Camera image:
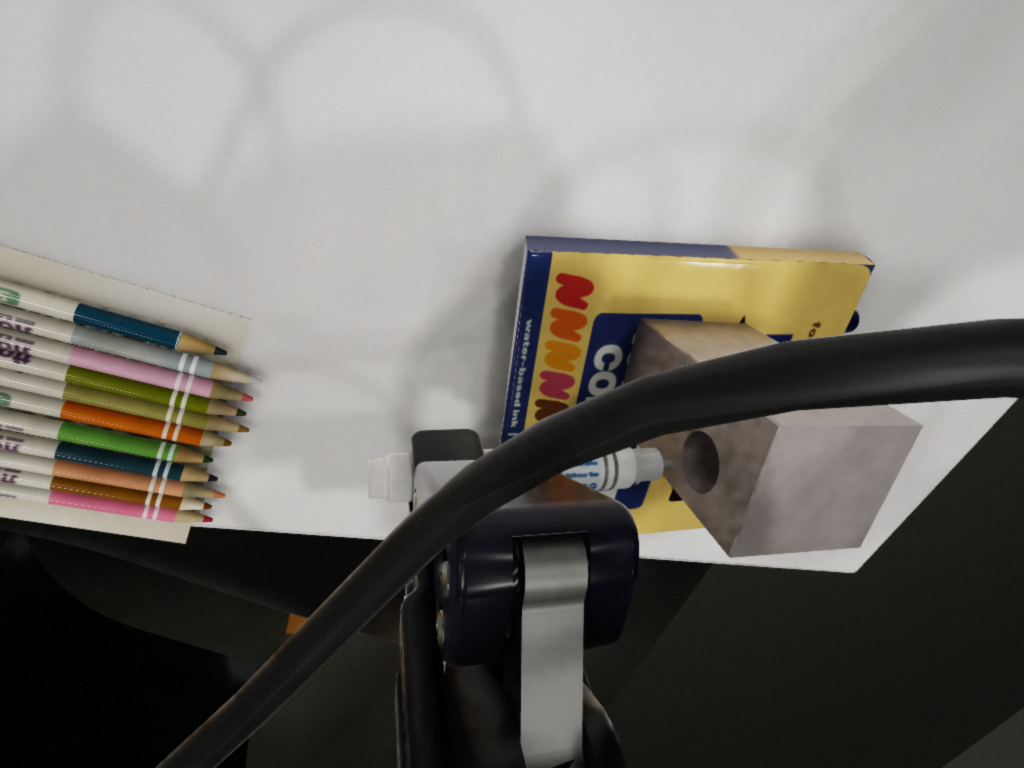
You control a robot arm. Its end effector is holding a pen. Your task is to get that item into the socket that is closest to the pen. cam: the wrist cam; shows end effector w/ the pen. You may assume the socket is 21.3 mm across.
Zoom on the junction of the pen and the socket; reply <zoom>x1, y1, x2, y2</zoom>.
<zoom>530, 330, 800, 600</zoom>
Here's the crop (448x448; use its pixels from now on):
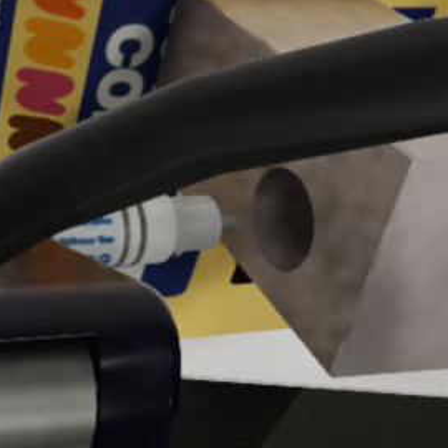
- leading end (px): (239, 220)
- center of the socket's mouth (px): (281, 219)
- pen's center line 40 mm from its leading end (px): (69, 229)
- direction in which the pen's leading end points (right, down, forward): [0.96, -0.01, 0.28]
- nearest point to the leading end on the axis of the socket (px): (274, 219)

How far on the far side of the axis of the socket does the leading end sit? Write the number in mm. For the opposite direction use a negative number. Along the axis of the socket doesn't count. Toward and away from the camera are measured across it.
13.1

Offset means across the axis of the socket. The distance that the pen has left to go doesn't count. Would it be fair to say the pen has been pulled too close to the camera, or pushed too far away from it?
pushed
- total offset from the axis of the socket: 13.1 mm
